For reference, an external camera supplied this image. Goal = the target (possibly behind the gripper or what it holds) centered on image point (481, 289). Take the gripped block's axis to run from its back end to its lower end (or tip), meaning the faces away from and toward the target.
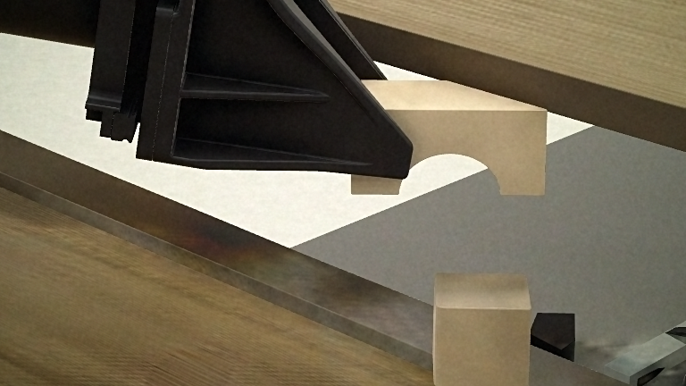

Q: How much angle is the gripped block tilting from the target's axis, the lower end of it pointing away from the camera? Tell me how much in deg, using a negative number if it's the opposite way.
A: 0

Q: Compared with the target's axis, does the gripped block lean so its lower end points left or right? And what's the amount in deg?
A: 0 deg

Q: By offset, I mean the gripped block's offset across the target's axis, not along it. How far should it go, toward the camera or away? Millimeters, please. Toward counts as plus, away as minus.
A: +13.0 mm

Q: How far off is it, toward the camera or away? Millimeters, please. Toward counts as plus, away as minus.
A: -13.0 mm

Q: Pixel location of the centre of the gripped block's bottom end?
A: (446, 178)

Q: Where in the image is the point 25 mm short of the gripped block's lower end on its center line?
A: (447, 106)

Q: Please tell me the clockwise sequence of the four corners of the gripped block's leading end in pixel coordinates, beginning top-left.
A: (352, 162), (538, 163), (544, 195), (350, 194)

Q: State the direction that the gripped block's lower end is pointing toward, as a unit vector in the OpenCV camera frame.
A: [0.00, 0.93, 0.37]

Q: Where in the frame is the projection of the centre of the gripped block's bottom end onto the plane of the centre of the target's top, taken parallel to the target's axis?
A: (444, 272)
